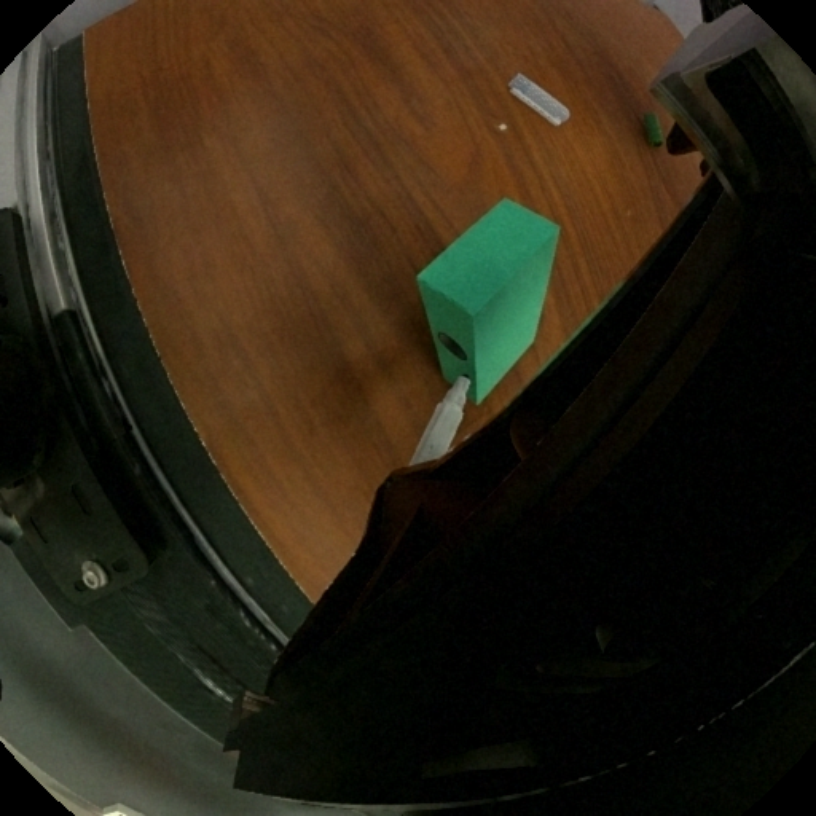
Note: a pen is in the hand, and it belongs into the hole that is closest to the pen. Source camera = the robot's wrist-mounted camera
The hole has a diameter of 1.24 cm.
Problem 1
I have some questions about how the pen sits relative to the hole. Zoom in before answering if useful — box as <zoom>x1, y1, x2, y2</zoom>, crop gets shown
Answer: <zoom>350, 290, 540, 480</zoom>
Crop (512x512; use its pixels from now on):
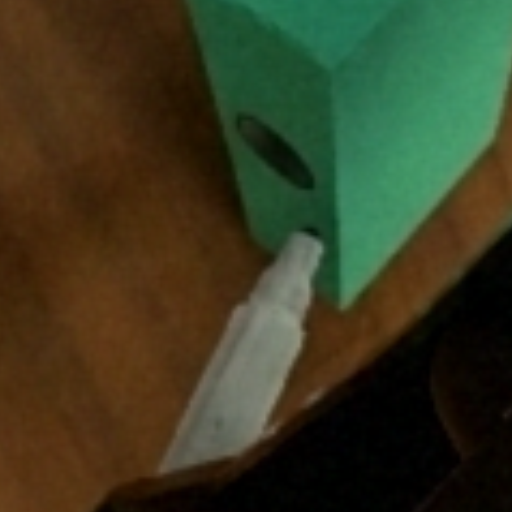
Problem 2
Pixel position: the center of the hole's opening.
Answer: (274, 152)
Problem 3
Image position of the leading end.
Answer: (312, 228)
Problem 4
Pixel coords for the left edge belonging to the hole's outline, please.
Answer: (240, 120)
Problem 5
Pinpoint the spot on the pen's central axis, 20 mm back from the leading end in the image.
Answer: (255, 354)
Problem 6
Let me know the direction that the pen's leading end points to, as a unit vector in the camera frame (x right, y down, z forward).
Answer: [0.43, -0.85, 0.29]
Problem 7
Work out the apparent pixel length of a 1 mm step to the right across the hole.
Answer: 7.6
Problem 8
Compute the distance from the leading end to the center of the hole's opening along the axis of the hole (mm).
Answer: 2.4
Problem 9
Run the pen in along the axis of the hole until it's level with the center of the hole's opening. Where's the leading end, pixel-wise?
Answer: (324, 215)
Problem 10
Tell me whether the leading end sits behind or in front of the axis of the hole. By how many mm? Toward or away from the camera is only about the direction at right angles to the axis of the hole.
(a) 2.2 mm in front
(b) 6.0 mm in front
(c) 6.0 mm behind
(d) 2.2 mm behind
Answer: c
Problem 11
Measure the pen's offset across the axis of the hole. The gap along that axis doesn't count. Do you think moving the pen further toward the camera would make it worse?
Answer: No
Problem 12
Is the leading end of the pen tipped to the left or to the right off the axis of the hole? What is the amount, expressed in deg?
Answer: 16 deg left
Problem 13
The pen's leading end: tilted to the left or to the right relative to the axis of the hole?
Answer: left
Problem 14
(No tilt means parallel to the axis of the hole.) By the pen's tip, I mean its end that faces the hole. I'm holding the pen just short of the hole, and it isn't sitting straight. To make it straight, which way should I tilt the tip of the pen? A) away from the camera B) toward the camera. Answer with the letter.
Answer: B
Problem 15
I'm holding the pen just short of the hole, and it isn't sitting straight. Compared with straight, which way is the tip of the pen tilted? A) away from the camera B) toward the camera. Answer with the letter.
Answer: A
